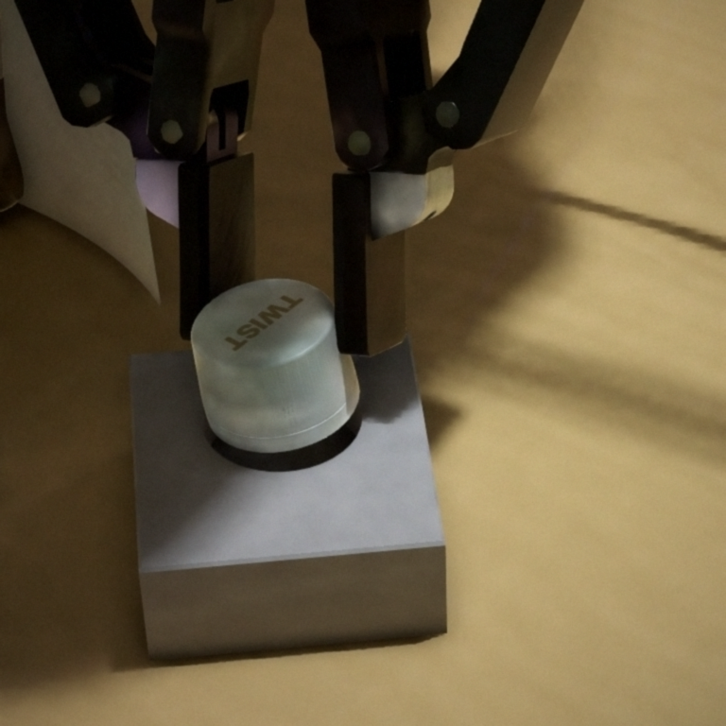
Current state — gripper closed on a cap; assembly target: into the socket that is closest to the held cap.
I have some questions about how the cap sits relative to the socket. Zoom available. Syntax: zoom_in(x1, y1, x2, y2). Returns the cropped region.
zoom_in(150, 250, 410, 510)
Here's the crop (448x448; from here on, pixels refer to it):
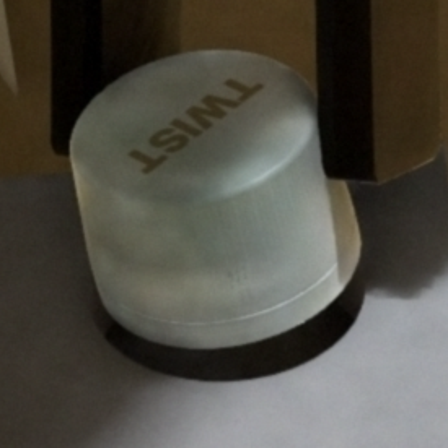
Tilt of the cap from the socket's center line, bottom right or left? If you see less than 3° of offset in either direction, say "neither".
right
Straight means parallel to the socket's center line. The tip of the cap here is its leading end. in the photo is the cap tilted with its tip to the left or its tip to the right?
right
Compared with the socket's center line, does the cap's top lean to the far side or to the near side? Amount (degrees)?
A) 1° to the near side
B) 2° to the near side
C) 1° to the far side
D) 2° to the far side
D
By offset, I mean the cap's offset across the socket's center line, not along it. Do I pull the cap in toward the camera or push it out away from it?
Pull it in toward the camera, 0.7 mm.
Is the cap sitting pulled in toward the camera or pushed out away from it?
Pushed out away from the camera, 0.7 mm.
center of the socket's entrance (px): (226, 288)
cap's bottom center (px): (228, 260)
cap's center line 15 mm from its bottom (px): (205, 165)
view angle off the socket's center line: 48°
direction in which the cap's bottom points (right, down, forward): [0.16, 0.76, 0.63]
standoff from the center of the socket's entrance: 4.0 mm
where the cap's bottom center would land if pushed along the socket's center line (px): (230, 284)
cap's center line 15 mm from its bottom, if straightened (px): (222, 165)
